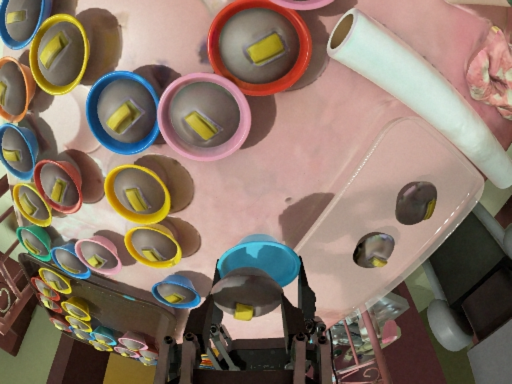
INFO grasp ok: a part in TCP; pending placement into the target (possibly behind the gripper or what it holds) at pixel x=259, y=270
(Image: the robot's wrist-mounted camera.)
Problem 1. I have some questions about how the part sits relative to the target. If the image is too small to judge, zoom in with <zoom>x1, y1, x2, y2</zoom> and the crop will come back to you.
<zoom>160, 180, 360, 380</zoom>
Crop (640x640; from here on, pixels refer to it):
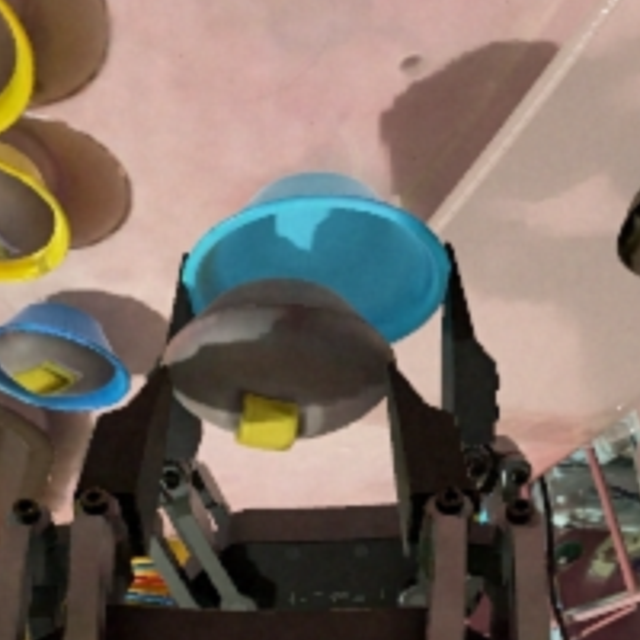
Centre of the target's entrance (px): [318, 290]
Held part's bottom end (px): [281, 320]
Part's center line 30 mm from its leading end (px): [280, 411]
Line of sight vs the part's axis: 54 degrees
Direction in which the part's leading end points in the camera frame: [-0.01, -0.55, 0.83]
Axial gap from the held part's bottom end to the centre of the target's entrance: 7 mm
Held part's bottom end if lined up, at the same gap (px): [319, 311]

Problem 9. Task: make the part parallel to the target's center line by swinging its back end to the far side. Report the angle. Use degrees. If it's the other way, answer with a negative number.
+1
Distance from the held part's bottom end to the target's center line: 11 mm
